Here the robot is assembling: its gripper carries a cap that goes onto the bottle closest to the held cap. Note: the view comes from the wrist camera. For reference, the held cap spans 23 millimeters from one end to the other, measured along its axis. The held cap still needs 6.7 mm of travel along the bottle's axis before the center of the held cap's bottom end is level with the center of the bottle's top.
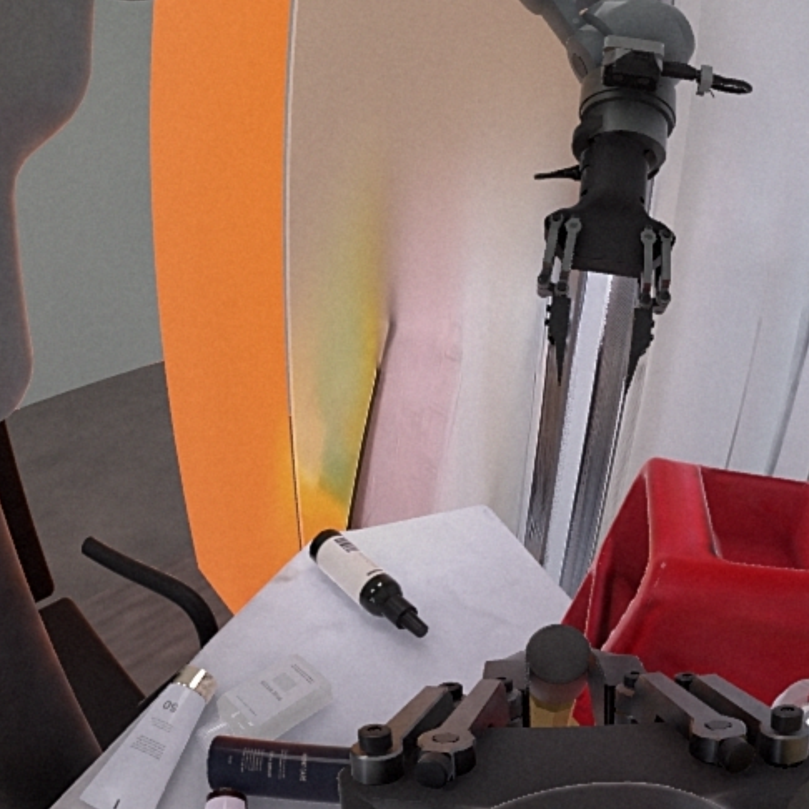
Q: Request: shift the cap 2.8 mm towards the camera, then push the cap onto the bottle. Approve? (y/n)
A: No. Tilt the cap's top 2° right and 24° away from the camera, pivoting on its lower end. Then make that move, and push it straight on.
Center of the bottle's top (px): (552, 694)
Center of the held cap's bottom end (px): (556, 676)
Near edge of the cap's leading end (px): (551, 705)
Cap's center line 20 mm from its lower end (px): (558, 656)
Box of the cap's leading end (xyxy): [525, 648, 587, 705]
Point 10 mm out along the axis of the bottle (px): (556, 676)
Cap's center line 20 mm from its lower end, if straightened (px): (564, 636)
